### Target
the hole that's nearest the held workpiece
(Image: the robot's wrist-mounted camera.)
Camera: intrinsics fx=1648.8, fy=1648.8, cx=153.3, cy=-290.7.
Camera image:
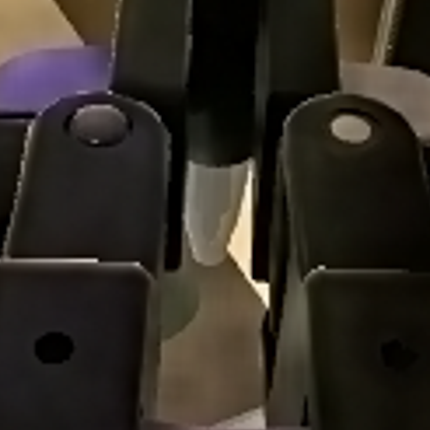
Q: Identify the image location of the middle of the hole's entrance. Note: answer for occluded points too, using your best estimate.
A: (134, 297)
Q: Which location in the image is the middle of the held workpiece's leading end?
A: (208, 255)
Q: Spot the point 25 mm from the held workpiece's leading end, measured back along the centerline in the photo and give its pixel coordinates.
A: (217, 81)
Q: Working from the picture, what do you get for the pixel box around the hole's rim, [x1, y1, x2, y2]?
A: [68, 251, 200, 347]
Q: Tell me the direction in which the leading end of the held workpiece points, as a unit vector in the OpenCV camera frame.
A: [-0.03, 0.92, 0.39]
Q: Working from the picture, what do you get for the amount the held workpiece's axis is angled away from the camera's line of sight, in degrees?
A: 49 degrees
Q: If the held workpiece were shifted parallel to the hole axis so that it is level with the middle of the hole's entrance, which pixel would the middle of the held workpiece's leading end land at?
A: (210, 311)
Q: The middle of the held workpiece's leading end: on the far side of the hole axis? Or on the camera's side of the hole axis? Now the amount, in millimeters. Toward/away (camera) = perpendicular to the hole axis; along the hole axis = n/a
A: Camera's side, 2.9 mm
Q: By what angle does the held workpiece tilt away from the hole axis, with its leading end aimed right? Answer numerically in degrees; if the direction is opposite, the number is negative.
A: -4
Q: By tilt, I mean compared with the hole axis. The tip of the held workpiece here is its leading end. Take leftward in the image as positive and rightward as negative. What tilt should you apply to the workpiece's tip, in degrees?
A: -4°
